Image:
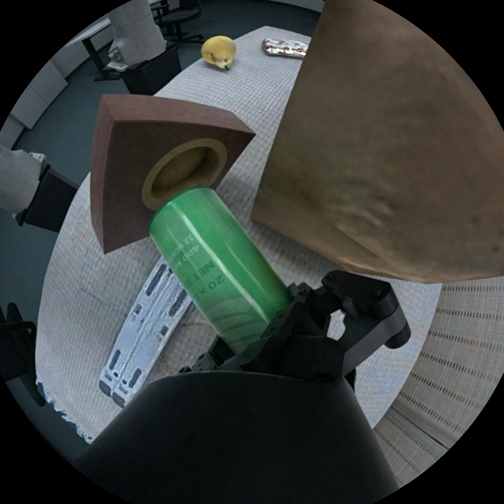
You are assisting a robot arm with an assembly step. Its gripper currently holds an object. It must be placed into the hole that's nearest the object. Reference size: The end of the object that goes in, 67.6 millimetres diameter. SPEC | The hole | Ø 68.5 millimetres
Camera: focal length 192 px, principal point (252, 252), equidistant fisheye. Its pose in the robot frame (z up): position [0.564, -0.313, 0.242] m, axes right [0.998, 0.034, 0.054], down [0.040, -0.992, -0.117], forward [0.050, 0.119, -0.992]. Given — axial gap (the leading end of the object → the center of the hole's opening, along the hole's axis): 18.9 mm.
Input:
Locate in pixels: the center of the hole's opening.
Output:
(186, 178)
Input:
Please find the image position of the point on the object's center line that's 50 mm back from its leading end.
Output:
(213, 258)
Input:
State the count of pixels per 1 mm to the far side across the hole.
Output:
0.6
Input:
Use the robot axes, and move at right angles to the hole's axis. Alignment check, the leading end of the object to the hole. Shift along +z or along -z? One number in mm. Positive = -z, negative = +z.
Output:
-11.6
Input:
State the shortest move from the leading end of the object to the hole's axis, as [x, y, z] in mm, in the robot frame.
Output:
[16.1, 13.1, 11.6]
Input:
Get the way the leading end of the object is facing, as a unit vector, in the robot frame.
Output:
[-0.63, 0.78, 0.00]
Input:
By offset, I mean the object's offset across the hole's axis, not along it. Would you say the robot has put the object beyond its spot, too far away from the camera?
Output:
Yes
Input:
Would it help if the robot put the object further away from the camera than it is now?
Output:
No
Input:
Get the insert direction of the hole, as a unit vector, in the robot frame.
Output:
[-0.63, 0.78, 0.00]
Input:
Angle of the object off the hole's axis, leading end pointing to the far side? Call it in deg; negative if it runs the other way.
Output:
0
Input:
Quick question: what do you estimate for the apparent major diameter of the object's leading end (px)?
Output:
75 px
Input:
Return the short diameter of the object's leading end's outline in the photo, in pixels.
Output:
32 px
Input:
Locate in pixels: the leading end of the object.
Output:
(181, 212)
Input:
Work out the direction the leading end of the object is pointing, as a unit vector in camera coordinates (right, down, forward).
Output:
[-0.60, -0.80, 0.06]
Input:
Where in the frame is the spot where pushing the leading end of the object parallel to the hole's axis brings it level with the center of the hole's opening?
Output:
(171, 197)
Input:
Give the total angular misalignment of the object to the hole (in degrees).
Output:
0°
